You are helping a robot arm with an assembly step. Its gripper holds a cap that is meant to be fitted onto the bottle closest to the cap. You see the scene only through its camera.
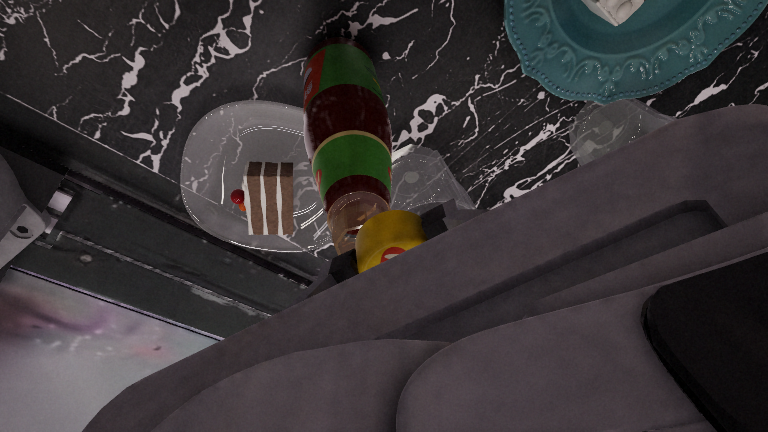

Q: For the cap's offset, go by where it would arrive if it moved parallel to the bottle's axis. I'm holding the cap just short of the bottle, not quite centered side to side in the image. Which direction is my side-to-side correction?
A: Leftward.
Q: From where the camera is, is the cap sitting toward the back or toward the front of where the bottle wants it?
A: front
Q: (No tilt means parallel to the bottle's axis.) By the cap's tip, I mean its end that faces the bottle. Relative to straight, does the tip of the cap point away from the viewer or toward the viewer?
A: away
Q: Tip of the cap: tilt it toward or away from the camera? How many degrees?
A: Toward, 4.8°
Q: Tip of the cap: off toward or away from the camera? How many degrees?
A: Away, 4.8°
